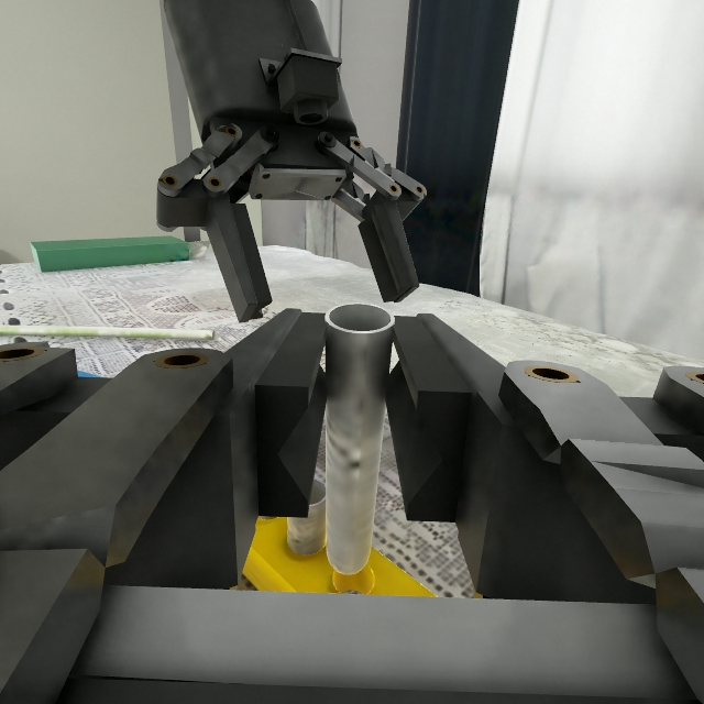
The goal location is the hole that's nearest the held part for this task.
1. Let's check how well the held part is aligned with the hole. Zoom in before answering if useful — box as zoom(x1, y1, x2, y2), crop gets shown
zoom(200, 424, 480, 704)
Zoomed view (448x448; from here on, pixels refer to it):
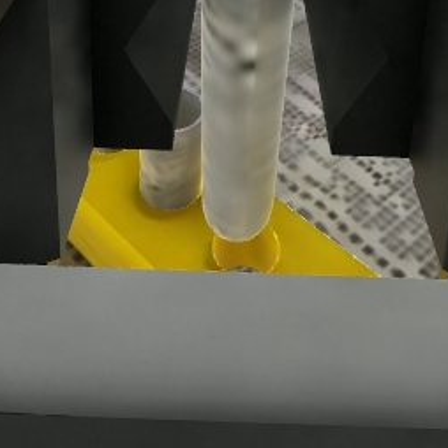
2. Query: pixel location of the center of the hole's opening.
(246, 246)
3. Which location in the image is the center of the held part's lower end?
(236, 217)
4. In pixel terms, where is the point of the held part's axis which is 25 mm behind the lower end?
(240, 145)
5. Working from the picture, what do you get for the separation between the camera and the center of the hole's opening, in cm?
18.6 cm
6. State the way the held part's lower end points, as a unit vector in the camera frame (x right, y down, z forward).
[-0.04, 0.86, 0.51]
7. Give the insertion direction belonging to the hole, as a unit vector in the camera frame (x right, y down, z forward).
[-0.05, 0.92, 0.39]
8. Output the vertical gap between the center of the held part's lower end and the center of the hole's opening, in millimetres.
17.8
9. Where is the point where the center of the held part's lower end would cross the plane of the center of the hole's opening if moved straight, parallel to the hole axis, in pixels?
(233, 271)
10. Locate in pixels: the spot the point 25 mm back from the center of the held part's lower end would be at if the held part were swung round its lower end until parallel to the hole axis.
(242, 132)
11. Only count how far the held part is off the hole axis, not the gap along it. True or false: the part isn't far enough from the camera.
True
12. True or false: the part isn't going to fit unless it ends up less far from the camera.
False
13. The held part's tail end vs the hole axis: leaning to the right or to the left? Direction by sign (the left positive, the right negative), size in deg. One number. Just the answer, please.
0.3
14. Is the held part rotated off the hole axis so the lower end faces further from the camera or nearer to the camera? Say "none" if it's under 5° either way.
further
